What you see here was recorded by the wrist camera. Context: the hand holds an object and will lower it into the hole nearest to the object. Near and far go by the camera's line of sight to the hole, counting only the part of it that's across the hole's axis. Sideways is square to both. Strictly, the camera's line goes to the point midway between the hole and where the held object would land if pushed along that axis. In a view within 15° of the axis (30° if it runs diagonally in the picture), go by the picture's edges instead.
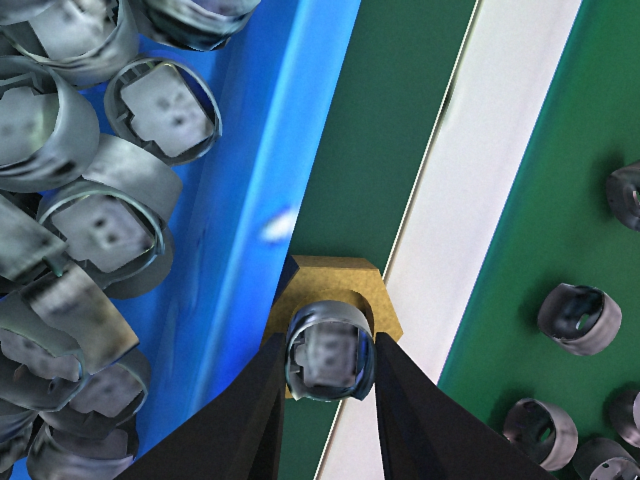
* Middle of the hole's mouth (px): (331, 335)
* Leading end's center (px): (328, 343)
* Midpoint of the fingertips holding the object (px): (330, 349)
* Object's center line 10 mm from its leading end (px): (330, 361)
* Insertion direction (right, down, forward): [-0.26, -0.24, 0.93]
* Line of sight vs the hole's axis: 32°
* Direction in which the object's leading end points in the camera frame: [-0.04, -0.23, 0.97]
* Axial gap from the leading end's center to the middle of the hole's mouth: 11.6 mm
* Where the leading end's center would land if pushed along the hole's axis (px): (318, 326)
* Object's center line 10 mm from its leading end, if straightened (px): (338, 361)

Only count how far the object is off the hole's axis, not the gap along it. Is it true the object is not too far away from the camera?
Yes

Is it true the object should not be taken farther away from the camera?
No

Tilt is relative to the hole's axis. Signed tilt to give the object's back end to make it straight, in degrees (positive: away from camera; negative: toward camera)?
+7°

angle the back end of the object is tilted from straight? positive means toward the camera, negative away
+7°

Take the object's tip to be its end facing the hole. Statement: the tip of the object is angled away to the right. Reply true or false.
true

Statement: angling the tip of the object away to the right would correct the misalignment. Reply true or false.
false
